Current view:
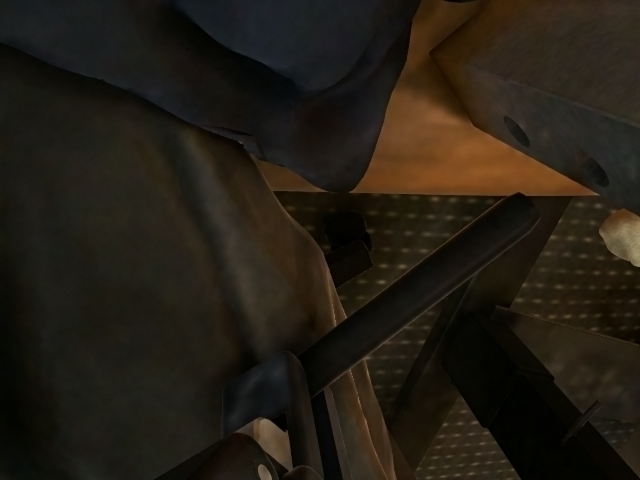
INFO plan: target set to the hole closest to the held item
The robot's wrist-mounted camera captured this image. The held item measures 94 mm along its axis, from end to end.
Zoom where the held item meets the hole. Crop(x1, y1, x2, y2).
crop(370, 20, 640, 290)
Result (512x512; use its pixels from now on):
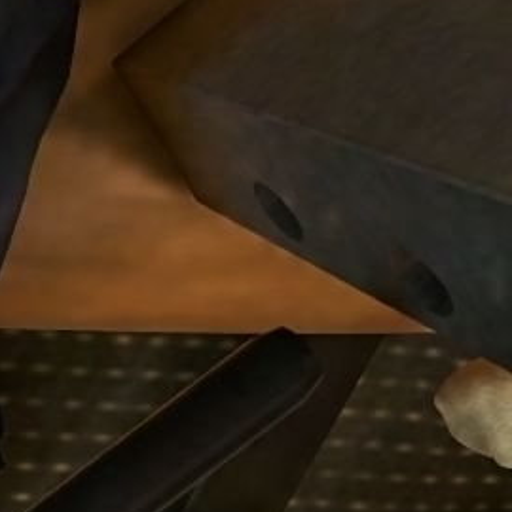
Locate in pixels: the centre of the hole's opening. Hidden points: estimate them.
[419, 281]
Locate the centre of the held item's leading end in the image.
[300, 352]
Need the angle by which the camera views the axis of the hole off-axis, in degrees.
72 degrees
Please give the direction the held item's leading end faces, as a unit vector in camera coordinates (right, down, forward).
[0.79, -0.61, -0.04]
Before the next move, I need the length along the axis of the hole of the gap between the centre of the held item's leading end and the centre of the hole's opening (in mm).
18.9 mm
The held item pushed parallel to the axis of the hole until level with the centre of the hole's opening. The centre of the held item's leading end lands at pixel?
[416, 263]
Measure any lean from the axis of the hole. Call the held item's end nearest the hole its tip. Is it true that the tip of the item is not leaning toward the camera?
Yes
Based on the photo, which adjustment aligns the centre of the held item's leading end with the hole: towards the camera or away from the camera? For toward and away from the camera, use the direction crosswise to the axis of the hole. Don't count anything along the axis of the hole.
away
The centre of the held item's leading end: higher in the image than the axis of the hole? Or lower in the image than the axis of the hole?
higher
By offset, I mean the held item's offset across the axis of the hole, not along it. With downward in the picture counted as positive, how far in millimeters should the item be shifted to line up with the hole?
+2.2 mm
